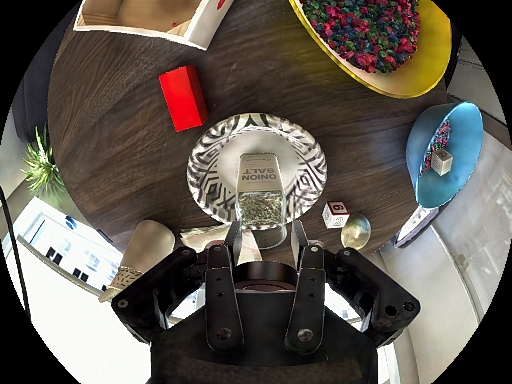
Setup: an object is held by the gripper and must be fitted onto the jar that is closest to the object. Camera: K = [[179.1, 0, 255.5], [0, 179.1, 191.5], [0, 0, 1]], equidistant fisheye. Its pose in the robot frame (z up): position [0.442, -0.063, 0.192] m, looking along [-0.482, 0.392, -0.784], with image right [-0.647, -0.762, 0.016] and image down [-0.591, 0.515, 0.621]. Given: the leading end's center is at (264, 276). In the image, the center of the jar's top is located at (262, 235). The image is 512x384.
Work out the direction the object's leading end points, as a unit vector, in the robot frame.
[-0.05, -0.07, -1.00]
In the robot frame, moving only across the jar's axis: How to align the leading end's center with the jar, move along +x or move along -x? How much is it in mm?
+x, 2 mm
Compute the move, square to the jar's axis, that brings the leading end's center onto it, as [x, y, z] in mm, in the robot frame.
[2.4, -1.1, 0.0]
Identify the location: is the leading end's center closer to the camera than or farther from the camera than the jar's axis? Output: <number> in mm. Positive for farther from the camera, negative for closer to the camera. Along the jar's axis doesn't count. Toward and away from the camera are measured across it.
+3
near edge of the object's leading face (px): (264, 260)
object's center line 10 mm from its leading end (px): (264, 289)
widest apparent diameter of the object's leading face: 65 px
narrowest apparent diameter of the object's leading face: 27 px
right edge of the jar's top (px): (286, 234)
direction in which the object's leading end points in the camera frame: [0.07, -0.62, 0.78]
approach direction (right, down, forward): [-0.02, -0.62, 0.78]
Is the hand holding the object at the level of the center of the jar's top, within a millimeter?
no
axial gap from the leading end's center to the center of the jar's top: 33 mm
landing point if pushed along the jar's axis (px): (262, 237)
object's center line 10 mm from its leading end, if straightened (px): (265, 289)
